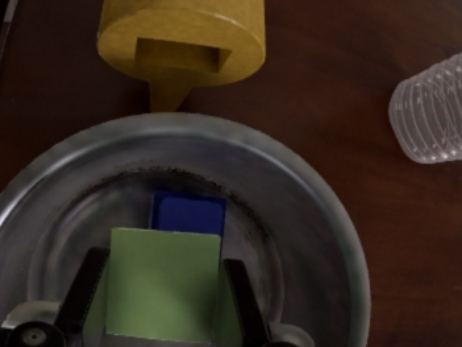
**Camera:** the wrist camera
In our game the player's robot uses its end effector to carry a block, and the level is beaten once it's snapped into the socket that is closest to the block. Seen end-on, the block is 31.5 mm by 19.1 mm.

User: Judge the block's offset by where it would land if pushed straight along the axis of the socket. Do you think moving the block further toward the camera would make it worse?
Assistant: Yes
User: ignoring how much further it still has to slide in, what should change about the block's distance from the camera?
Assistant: make it farther
